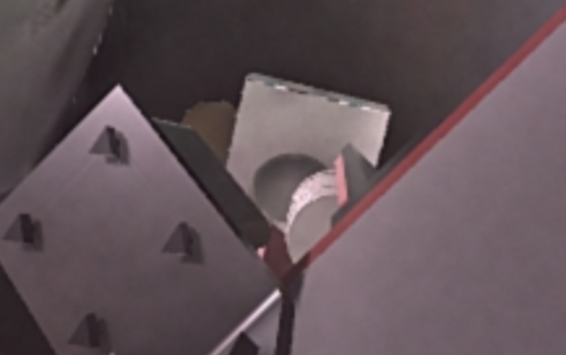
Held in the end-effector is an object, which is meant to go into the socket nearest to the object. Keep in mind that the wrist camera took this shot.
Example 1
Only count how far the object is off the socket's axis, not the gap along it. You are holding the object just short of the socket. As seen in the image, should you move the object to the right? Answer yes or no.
No
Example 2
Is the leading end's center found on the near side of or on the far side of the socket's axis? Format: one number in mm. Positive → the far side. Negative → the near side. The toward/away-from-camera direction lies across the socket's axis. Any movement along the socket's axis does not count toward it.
0.8
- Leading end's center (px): (332, 211)
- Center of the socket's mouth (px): (292, 196)
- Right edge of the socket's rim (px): (337, 201)
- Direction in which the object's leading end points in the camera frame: [-0.04, -0.14, 0.99]
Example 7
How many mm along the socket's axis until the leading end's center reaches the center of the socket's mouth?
Unclear at this size: roughly 1 to 20 mm. A closer look would help.
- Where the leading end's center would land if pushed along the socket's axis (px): (332, 203)
